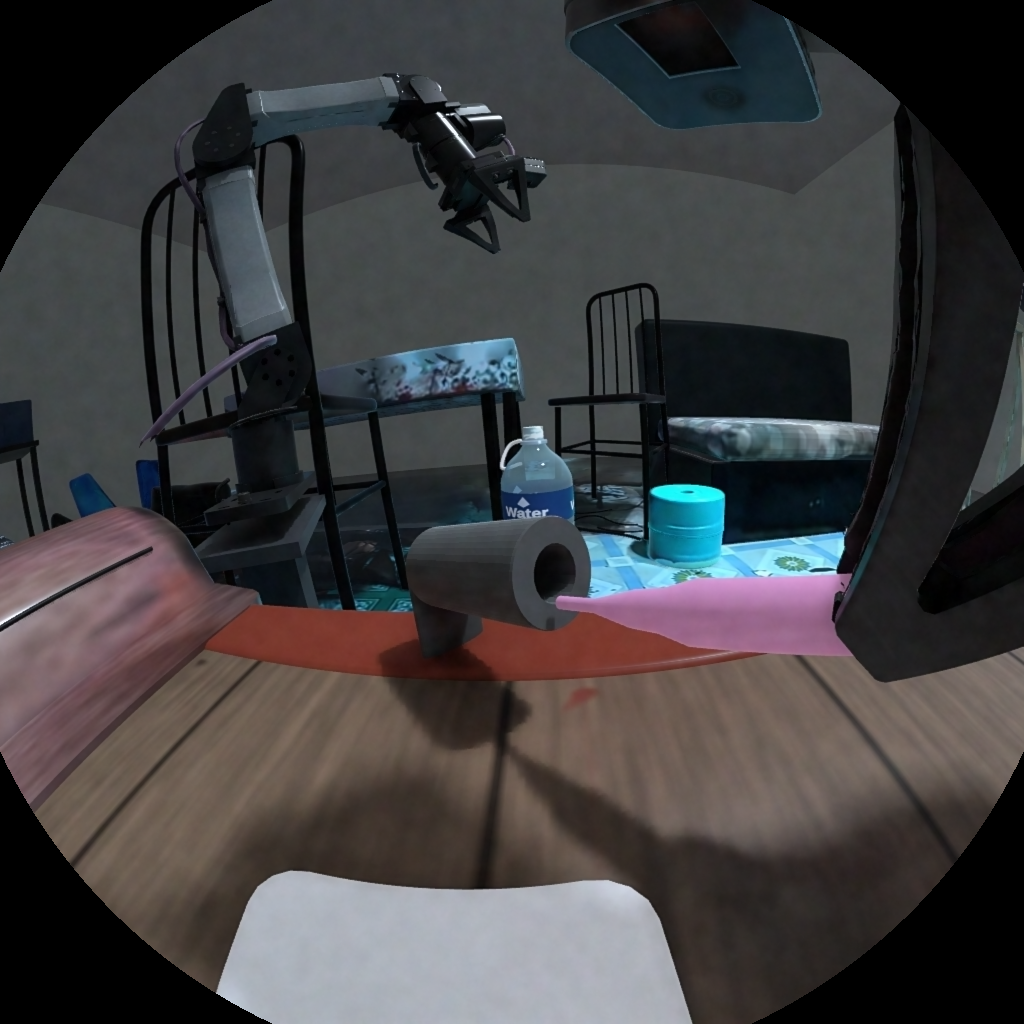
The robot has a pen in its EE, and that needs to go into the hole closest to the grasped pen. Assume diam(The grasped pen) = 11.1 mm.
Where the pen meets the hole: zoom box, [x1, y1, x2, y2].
[490, 500, 780, 790]
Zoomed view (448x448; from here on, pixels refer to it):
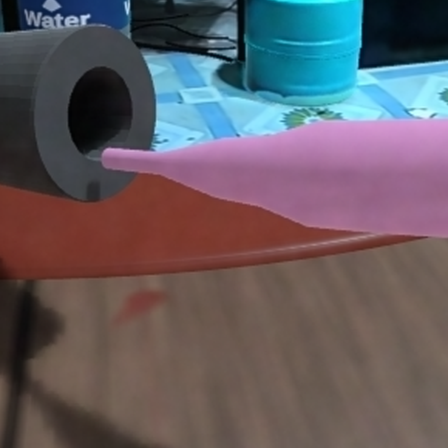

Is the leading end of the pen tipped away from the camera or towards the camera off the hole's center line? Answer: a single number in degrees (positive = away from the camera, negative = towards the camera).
0

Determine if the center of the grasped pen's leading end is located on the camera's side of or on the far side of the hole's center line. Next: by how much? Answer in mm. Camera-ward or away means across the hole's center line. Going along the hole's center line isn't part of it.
0.4 mm to the camera's side

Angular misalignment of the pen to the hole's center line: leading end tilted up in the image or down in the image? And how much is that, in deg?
1° down

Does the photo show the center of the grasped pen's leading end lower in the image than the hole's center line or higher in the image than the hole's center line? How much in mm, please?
6.0 mm lower

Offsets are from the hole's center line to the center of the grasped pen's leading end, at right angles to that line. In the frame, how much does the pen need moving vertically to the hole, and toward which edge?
6.0 mm, toward the top edge

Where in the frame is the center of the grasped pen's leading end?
[108, 158]

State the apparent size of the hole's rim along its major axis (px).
95

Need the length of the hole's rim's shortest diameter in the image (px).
65

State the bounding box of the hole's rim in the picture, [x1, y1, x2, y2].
[67, 66, 132, 161]

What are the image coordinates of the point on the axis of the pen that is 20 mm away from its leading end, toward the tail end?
[237, 168]

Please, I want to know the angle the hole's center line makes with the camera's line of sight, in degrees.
47

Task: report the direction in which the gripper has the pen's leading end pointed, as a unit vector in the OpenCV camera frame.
[-0.64, 0.09, 0.76]

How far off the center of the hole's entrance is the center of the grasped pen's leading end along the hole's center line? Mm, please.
2.3 mm

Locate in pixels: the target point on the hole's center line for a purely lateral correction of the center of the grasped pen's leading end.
[113, 114]

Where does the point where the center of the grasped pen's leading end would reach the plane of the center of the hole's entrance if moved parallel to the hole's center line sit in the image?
[96, 156]
